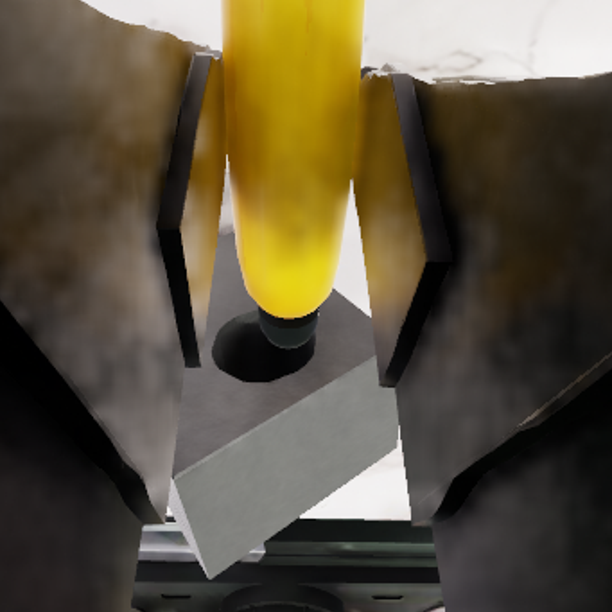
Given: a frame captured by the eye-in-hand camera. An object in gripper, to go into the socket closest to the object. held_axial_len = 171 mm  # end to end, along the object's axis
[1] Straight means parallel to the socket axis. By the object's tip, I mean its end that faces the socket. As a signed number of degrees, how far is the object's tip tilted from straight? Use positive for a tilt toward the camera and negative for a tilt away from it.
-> -8°
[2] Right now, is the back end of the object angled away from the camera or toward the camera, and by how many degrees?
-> Toward the camera, 8 degrees
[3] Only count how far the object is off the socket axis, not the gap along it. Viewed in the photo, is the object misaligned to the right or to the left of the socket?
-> Right
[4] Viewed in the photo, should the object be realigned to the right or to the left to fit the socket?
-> Left
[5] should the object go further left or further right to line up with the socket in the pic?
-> further left
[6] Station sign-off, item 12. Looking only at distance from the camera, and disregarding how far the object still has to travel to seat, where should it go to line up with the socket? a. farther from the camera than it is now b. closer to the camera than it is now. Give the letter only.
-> a
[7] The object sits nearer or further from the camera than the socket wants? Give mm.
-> Nearer, 4 mm.
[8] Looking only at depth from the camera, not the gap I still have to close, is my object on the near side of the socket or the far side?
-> It's on the near side.
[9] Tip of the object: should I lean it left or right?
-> Right.
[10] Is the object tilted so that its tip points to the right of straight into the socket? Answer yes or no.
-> no
